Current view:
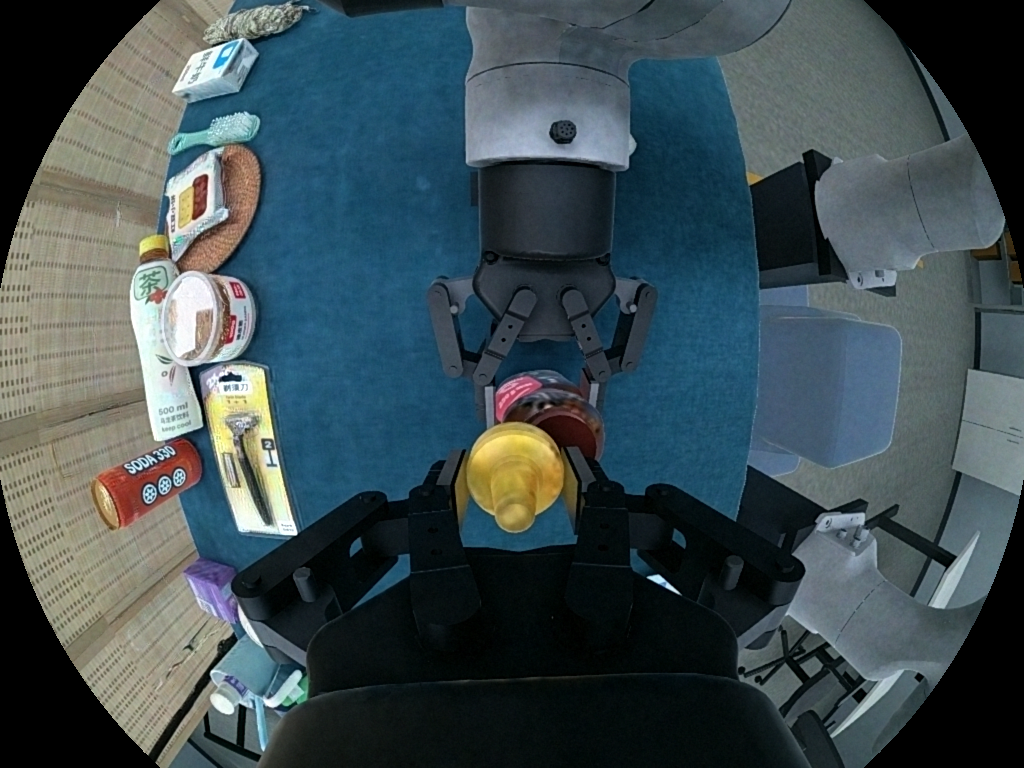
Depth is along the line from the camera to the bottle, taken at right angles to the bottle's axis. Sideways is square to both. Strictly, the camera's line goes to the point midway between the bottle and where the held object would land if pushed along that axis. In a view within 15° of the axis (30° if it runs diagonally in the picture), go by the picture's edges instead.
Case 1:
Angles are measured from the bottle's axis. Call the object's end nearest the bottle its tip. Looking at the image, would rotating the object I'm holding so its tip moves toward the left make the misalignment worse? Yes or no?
No
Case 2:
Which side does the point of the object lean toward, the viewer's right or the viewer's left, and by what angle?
The viewer's right, 3°
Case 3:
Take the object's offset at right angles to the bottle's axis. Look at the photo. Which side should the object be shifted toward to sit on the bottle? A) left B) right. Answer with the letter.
B
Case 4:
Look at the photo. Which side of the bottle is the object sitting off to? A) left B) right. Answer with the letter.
A
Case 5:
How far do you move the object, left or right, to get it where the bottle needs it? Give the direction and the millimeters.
22.5 mm right
